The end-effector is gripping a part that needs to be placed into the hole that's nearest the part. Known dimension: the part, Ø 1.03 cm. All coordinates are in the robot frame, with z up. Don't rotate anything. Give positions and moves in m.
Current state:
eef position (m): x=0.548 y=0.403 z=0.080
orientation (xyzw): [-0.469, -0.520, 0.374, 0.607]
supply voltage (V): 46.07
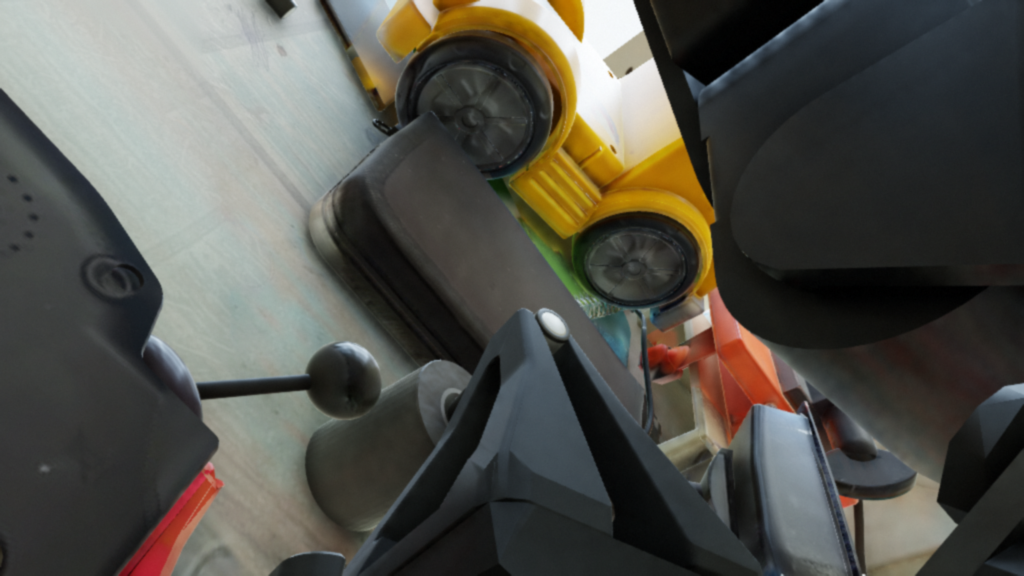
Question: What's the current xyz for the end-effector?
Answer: x=0.548 y=0.403 z=0.080

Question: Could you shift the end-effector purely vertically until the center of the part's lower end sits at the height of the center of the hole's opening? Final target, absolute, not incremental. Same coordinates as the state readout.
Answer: x=0.548 y=0.403 z=0.079

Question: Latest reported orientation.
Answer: [-0.469, -0.520, 0.374, 0.607]
